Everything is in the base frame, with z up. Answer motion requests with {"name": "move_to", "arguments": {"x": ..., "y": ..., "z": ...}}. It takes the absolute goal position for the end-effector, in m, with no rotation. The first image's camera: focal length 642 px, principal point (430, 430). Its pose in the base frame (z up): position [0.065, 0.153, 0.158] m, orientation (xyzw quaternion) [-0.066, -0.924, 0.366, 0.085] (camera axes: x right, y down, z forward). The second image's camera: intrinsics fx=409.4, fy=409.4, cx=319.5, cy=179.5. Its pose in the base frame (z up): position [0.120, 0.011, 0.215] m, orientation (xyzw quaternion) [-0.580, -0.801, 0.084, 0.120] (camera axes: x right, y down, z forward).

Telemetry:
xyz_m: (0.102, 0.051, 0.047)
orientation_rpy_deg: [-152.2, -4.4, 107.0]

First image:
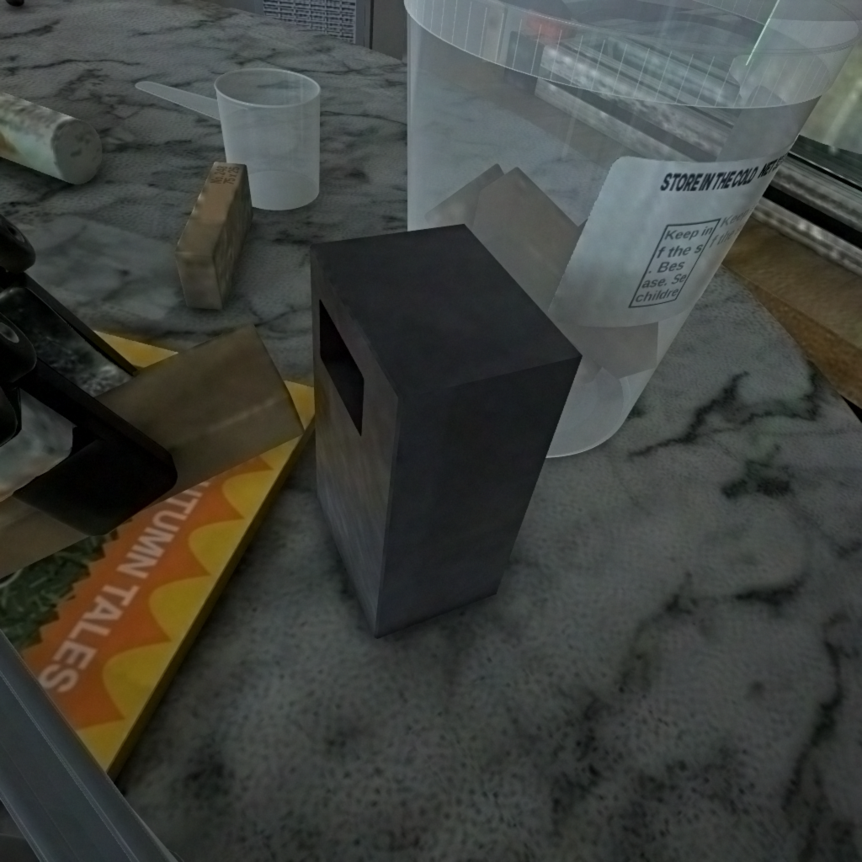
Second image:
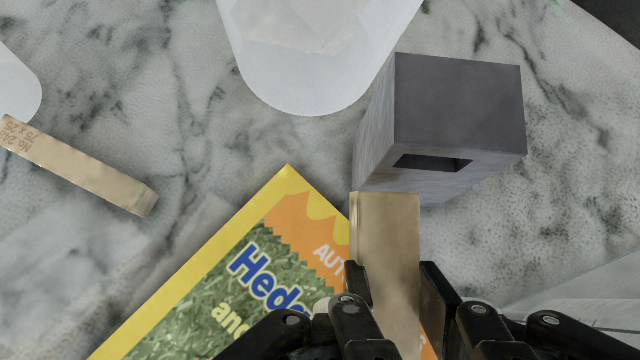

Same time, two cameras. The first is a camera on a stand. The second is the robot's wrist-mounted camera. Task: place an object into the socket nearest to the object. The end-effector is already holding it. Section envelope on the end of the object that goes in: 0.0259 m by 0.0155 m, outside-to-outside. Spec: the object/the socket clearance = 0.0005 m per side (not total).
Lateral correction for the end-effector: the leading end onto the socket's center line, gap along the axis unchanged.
{"name": "move_to", "arguments": {"x": 0.098, "y": 0.066, "z": 0.061}}
